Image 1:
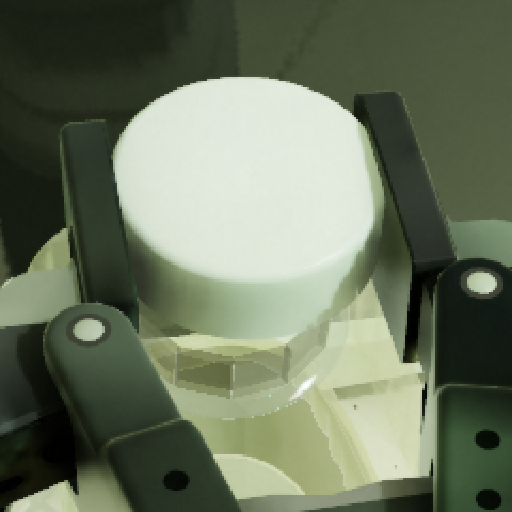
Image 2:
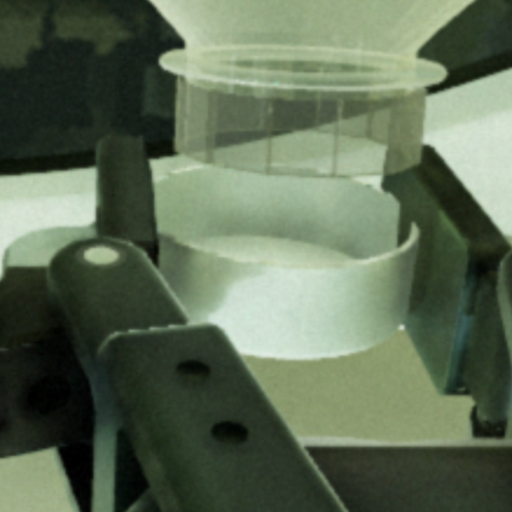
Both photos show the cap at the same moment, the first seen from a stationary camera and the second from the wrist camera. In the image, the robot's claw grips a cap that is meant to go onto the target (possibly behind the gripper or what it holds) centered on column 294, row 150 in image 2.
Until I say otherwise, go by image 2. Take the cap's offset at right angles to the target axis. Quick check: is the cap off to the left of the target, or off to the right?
It's off to the left.
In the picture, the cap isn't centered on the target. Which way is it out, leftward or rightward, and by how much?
Leftward, 2.1 mm
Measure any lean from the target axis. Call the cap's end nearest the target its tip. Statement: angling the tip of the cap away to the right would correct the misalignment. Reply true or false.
false
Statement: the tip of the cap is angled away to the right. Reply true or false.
true
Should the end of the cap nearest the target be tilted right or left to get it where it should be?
left
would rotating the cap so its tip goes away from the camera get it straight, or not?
yes
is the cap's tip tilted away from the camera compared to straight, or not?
no
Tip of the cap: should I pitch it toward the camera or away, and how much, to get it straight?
Away, 7°
